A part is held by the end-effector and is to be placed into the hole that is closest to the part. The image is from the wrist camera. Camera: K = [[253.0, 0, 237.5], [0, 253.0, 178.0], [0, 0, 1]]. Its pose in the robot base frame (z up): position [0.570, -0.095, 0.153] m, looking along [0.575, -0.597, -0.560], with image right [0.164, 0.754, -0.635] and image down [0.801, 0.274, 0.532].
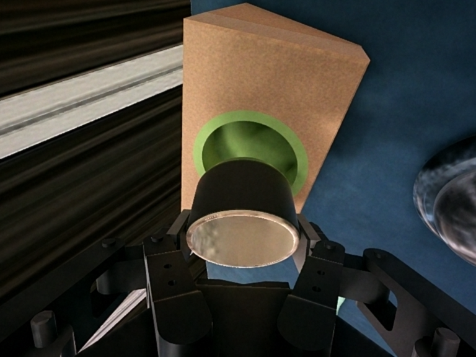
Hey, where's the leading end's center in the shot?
[243, 184]
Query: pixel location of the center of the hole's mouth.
[247, 166]
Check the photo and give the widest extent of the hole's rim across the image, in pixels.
98 px
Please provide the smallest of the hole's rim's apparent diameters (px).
79 px
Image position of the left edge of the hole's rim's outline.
[202, 149]
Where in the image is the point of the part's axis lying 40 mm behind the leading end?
[242, 242]
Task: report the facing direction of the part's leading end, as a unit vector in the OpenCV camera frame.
[0.03, -0.74, 0.67]
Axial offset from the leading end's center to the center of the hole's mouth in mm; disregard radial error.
7.5 mm
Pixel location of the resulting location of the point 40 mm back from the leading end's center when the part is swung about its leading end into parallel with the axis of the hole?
[226, 232]
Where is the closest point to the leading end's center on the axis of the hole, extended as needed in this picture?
[245, 173]
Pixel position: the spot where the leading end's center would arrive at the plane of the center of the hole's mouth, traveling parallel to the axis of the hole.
[246, 177]
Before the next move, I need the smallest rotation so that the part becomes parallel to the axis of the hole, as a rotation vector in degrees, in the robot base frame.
[10, -10, 5]
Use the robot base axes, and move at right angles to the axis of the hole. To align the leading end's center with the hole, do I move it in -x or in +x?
-x
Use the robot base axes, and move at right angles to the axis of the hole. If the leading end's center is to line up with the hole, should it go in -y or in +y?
+y
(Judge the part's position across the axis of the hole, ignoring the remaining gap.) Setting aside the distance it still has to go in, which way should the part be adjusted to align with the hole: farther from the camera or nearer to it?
Nearer
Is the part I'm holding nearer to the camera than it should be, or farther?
It's farther than it should be.
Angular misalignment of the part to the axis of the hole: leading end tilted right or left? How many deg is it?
left, 14°
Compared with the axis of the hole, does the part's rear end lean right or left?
right
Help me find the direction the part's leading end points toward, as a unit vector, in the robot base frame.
[-0.20, -0.58, -0.79]
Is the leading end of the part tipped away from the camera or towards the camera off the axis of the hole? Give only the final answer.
towards
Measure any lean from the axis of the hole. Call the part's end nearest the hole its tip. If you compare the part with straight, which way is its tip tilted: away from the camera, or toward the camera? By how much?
Toward the camera, 7 degrees
